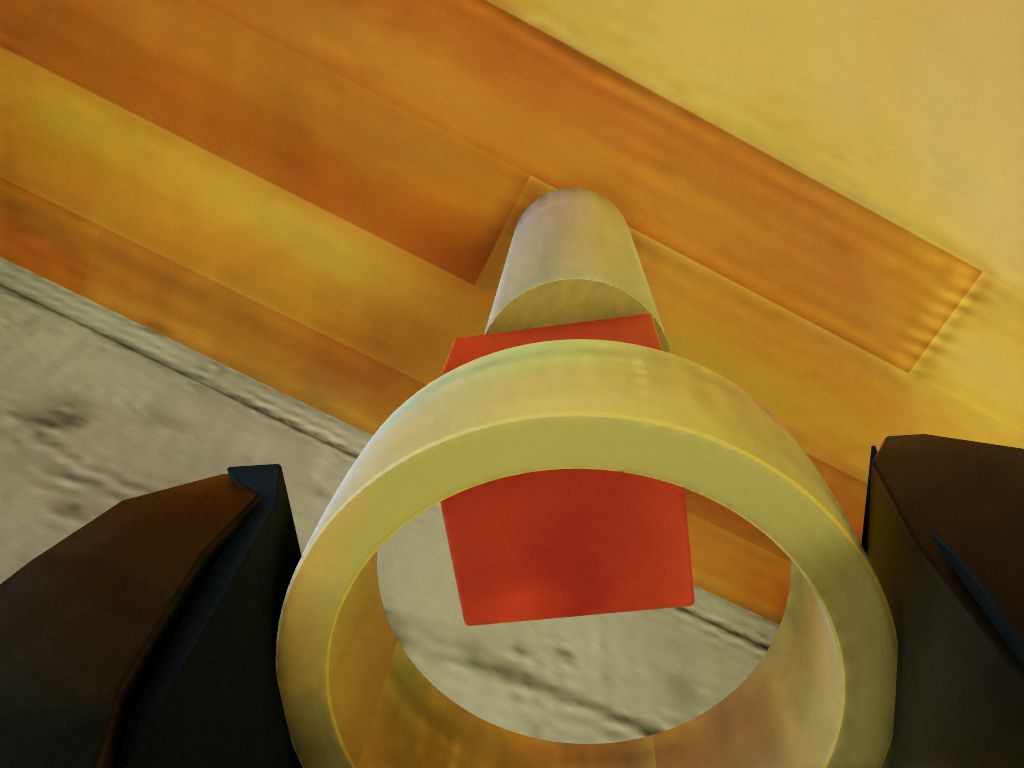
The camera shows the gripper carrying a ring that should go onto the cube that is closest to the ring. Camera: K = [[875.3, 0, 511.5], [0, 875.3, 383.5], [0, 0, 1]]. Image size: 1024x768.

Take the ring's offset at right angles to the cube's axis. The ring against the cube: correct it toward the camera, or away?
away
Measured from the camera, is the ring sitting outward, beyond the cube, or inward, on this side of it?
Inward
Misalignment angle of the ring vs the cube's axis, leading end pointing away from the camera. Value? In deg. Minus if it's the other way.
+1
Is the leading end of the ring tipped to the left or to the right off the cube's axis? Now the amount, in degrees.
1 degree right
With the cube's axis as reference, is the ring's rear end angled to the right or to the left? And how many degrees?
1 degree left
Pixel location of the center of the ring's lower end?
[579, 577]
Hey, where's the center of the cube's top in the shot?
[563, 517]
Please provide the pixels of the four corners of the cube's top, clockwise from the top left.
[421, 419], [677, 389], [697, 610], [463, 630]
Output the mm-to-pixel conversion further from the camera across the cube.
7.3
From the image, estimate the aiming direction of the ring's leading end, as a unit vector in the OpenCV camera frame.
[0.08, -0.34, 0.94]
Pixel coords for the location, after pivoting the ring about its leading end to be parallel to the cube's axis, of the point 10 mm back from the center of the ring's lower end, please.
[581, 657]
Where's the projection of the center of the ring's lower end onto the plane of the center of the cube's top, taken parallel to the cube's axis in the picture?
[576, 424]
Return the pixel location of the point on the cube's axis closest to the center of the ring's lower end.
[562, 698]
